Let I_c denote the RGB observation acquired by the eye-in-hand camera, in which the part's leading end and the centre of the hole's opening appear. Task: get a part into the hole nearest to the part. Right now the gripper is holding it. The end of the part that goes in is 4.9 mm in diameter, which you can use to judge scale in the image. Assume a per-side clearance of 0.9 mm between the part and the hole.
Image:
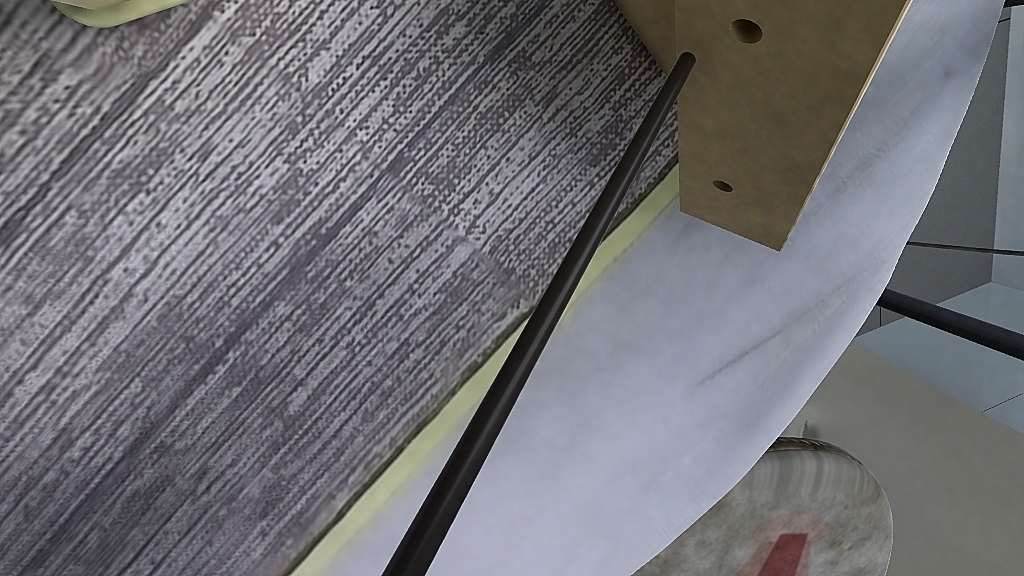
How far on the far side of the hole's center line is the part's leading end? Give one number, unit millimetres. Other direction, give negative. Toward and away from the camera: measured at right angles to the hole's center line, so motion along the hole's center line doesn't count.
8
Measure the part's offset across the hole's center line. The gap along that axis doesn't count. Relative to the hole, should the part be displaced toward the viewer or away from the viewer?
Toward the viewer
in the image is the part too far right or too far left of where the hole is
too far left
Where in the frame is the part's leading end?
(689, 56)
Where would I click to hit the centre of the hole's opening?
(745, 31)
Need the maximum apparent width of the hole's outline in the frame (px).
34 px
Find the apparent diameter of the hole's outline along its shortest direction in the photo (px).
23 px
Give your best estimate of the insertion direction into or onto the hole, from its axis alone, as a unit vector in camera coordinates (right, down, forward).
[0.50, -0.87, 0.08]
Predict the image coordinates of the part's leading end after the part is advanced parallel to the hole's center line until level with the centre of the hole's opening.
(699, 38)
